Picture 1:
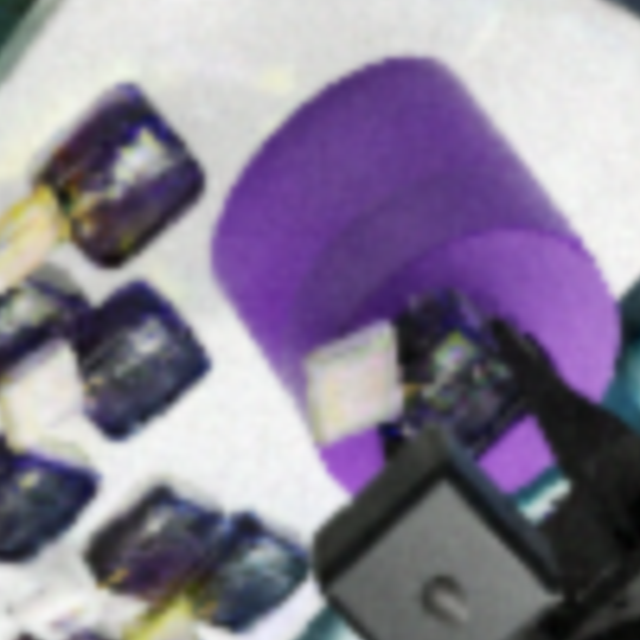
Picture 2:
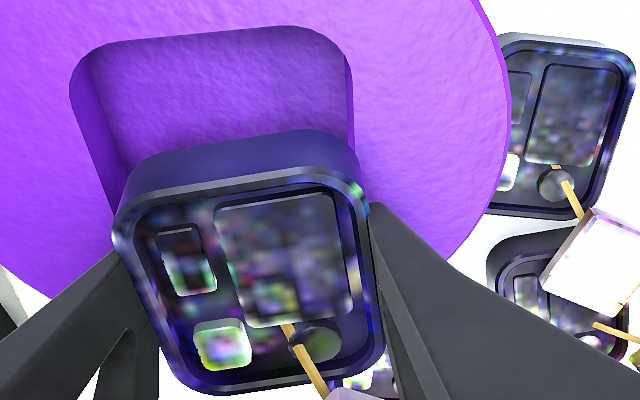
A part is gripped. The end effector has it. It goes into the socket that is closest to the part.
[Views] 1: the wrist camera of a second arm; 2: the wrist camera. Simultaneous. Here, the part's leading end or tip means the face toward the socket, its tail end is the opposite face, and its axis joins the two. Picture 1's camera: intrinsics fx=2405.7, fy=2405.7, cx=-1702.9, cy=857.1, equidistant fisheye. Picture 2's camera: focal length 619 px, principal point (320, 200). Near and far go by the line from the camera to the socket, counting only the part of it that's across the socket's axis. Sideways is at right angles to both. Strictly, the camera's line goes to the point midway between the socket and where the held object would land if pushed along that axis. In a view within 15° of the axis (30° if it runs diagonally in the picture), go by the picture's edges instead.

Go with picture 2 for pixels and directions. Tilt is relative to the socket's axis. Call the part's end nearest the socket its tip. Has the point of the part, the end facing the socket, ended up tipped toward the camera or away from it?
Away from it
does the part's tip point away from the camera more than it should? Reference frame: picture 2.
yes
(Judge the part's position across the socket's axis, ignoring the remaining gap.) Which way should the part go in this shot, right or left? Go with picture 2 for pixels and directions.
It should go left.
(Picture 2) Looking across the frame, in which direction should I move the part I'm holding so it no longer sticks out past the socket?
To the left.
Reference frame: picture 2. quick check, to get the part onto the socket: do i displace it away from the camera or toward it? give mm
toward the camera, 15.9 mm
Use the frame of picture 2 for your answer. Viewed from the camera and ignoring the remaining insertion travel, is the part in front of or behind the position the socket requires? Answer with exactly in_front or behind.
behind
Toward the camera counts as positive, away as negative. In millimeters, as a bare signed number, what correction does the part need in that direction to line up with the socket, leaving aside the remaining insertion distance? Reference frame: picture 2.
15.9
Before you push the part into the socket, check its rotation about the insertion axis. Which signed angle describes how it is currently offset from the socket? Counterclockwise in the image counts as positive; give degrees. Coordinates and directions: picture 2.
+4.5°
